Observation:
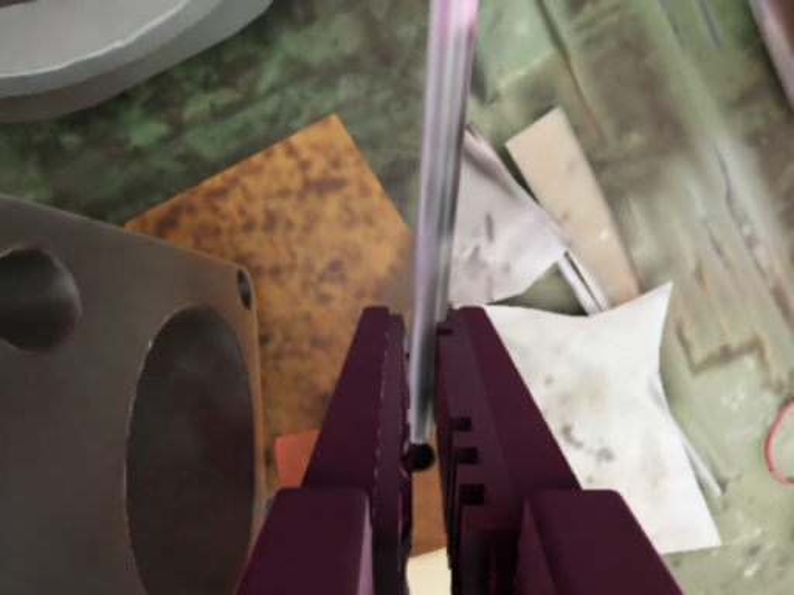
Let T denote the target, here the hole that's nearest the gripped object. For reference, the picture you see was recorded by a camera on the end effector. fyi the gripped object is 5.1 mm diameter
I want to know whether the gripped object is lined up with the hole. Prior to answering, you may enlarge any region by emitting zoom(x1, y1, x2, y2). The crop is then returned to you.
zoom(310, 280, 520, 490)
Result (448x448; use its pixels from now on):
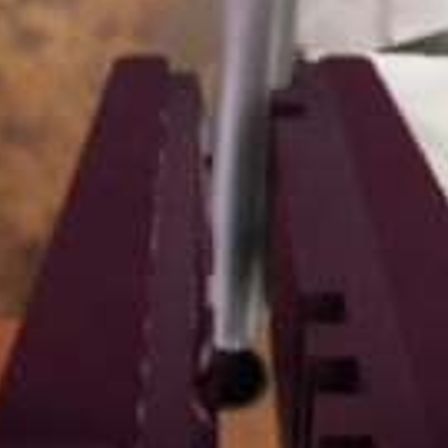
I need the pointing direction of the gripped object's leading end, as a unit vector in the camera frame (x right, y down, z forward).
[-0.04, 0.90, 0.43]
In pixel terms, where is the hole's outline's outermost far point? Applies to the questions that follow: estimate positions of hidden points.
(228, 344)
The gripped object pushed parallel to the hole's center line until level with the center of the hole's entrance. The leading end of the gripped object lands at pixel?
(229, 369)
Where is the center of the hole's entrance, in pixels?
(226, 374)
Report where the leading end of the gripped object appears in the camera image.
(232, 329)
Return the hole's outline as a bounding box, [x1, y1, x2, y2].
[188, 344, 263, 405]
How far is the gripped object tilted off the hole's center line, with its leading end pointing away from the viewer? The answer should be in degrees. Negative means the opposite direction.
-4
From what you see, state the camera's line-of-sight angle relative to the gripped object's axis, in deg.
47
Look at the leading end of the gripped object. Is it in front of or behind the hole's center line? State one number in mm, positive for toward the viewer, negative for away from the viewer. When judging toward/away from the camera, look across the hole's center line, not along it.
-0.5
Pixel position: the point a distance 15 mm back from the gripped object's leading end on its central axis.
(245, 165)
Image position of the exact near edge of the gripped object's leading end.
(230, 353)
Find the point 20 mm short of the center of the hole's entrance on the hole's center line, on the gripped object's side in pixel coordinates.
(241, 174)
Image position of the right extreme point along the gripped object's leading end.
(266, 332)
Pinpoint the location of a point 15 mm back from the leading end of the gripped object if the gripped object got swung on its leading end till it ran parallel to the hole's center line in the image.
(244, 175)
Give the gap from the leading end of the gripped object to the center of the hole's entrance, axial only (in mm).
4.5
